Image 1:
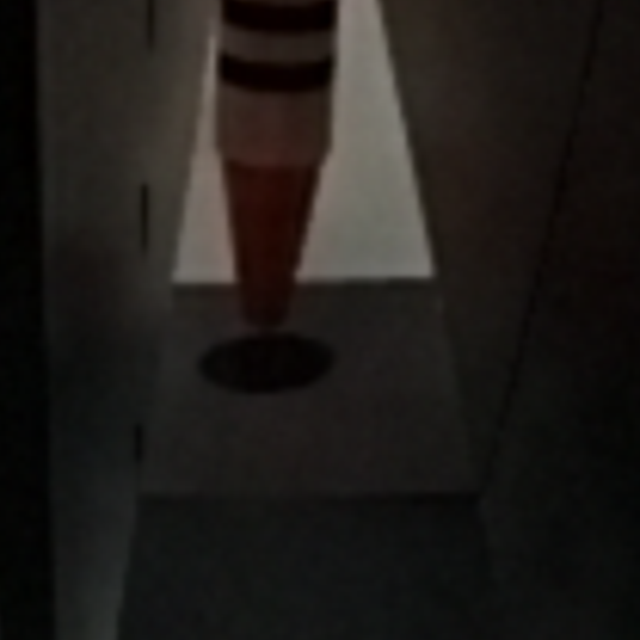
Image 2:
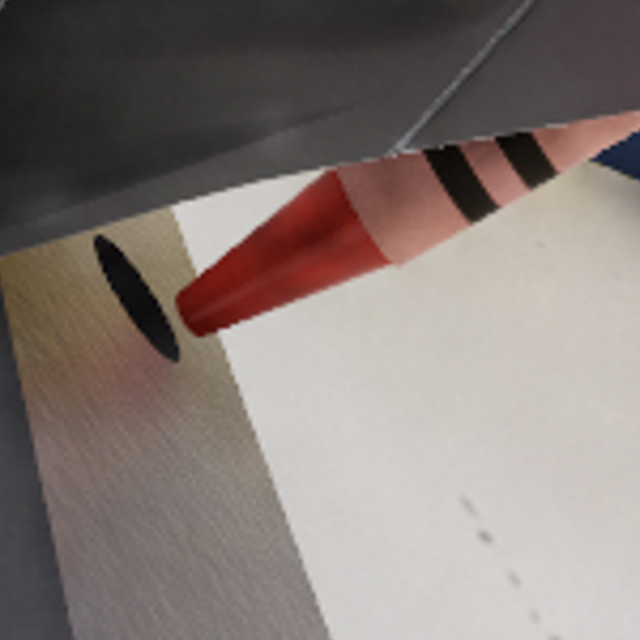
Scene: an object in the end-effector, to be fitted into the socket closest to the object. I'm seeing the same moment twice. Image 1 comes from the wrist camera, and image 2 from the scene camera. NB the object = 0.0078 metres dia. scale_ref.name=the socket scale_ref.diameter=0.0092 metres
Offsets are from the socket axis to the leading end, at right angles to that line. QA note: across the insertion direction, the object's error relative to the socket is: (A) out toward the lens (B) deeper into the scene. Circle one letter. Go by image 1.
B
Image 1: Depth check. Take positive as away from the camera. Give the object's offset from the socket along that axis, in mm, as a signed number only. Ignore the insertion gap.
+4
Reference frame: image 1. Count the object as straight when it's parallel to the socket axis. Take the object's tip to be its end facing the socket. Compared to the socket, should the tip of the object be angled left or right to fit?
Right.
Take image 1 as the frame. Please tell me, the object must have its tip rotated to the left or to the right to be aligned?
To the right.
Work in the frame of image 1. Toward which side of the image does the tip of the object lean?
Left
